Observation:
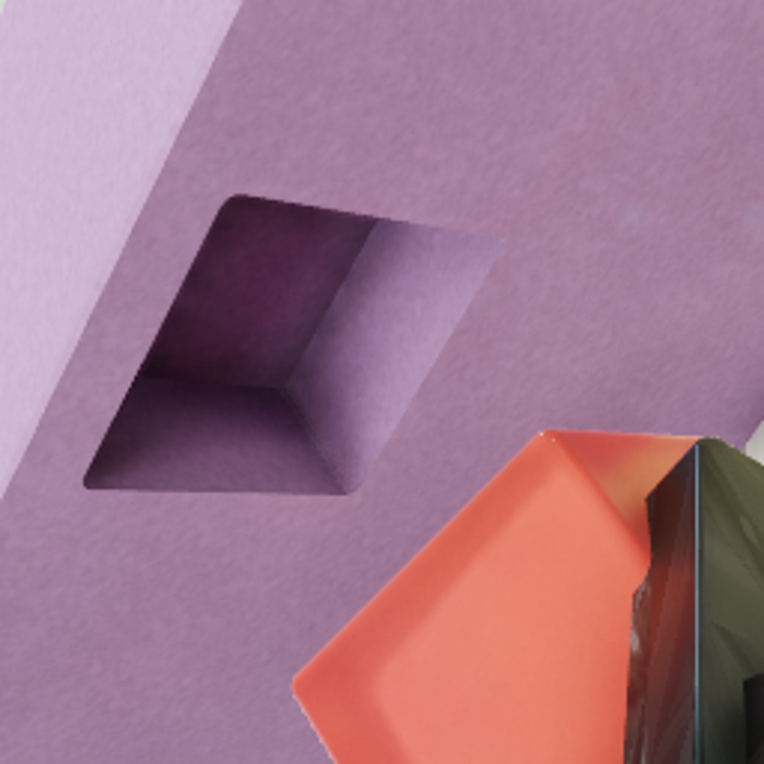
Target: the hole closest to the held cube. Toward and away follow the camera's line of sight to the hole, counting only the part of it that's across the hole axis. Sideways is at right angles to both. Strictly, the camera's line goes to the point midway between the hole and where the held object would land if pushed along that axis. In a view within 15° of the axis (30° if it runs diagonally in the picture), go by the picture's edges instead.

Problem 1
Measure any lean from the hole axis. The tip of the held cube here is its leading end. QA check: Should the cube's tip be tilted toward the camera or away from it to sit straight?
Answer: The tip should be tilted 13° away from the camera.
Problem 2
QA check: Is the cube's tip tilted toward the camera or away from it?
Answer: The tip is tilted 13° toward the camera.
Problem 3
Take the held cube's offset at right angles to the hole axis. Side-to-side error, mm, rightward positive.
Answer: 5 mm
